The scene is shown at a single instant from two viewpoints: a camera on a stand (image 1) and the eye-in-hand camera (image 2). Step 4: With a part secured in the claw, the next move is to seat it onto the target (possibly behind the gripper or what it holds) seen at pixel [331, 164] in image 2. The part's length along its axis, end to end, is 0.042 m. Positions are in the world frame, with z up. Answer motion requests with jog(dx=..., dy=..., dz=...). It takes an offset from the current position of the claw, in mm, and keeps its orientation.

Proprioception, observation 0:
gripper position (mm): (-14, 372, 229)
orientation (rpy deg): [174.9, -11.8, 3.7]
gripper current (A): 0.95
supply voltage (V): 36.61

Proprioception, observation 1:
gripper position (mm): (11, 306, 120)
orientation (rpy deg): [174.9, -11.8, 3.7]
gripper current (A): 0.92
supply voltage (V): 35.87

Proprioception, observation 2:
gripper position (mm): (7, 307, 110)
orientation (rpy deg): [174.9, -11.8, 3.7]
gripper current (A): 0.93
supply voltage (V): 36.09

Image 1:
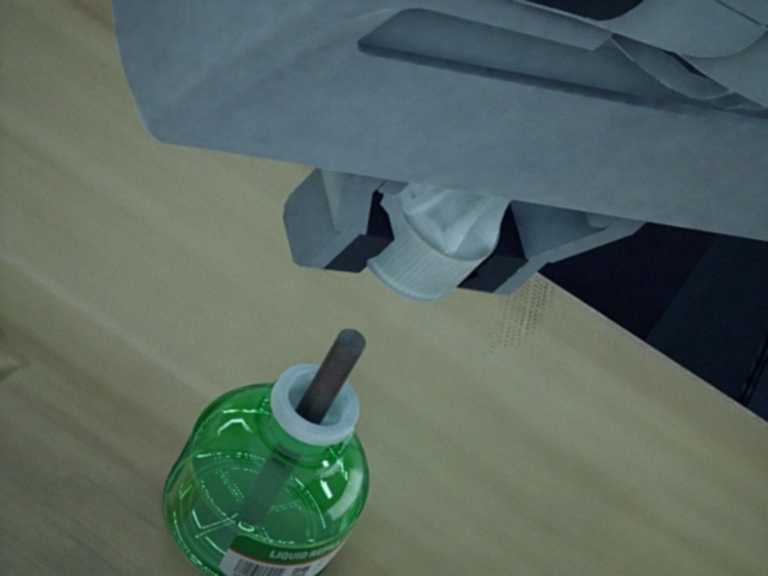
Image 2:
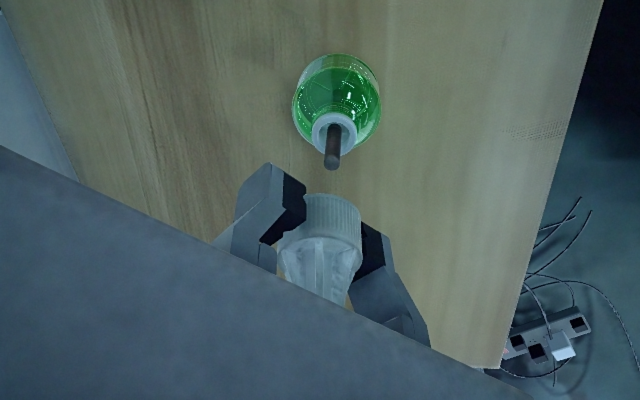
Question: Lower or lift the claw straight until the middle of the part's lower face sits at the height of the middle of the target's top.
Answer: jog(dx=0, dy=0, dz=-38)

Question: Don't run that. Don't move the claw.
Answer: jog(dx=0, dy=0, dz=0)

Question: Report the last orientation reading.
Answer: [174.9, -11.8, 3.7]

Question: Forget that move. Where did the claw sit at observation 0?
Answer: (-14, 372, 229)

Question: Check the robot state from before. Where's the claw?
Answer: (7, 307, 110)
